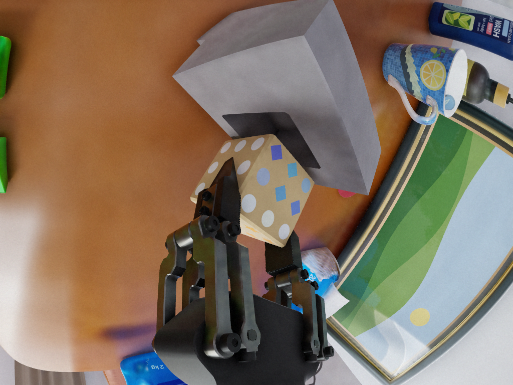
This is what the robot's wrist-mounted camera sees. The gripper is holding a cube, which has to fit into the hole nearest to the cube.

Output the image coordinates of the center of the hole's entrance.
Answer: (271, 141)
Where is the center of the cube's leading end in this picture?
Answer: (269, 159)
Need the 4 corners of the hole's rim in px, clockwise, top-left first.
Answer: (220, 114), (287, 111), (321, 169), (261, 160)
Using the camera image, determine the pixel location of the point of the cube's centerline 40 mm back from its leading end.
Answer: (243, 206)
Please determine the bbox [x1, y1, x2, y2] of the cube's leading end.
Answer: [225, 131, 316, 181]
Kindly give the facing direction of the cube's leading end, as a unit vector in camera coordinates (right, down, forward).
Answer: [0.45, -0.84, 0.30]
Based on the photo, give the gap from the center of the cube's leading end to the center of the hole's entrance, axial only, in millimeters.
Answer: 3.2 mm
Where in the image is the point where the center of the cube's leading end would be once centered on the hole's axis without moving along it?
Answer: (269, 145)
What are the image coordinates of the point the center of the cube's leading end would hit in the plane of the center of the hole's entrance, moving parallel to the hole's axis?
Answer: (271, 156)
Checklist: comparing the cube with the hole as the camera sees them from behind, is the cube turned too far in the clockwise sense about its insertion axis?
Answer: No
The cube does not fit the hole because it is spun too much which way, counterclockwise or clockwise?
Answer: counterclockwise
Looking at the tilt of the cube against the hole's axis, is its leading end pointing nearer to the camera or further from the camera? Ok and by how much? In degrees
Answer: further, 2.8°
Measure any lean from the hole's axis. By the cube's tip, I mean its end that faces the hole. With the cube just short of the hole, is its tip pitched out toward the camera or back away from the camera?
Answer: Back away from the camera
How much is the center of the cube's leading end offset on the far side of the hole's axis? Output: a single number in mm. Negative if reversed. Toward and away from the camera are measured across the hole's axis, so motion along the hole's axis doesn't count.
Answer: 21.4
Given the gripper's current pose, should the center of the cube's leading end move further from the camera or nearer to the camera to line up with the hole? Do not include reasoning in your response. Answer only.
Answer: nearer
